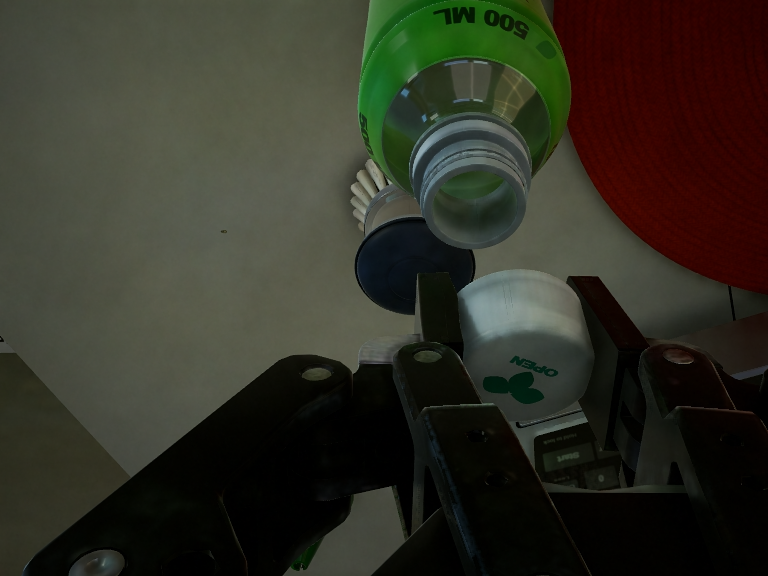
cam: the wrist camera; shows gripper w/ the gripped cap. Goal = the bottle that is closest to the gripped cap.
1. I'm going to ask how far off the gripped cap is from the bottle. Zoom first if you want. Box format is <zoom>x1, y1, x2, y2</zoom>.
<zoom>310, 90, 670, 450</zoom>
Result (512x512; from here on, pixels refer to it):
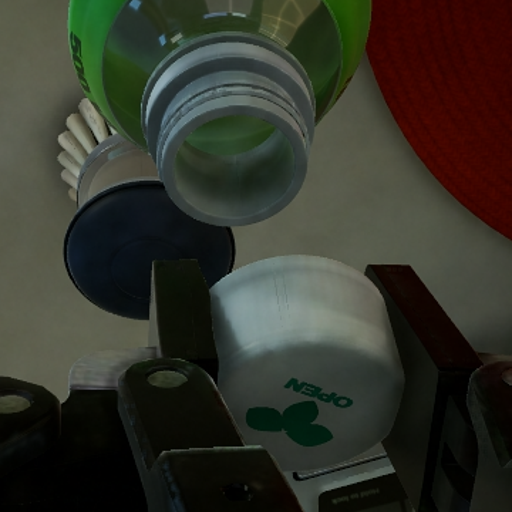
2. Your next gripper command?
Swing the gripped cap's back end 5° nearer to the camera, pivoting on its leading end. Move the gripped cap 5 mm to the left and 6 mm nearer to the camera. Then push it straight on.
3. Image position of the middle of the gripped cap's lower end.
[286, 324]
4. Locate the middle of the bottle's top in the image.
[234, 169]
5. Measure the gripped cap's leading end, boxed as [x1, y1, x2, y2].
[188, 250, 385, 390]
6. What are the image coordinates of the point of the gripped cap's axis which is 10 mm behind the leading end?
[295, 373]
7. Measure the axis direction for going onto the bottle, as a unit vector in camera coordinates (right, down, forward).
[0.03, -0.62, 0.78]
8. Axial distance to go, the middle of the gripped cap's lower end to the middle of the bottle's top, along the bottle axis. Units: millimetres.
35 mm
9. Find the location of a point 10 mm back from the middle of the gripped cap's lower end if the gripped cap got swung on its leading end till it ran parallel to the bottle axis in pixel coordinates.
[293, 369]
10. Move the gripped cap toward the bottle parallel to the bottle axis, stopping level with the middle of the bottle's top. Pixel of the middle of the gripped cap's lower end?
[266, 194]
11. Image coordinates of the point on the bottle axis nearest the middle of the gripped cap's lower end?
[248, 297]
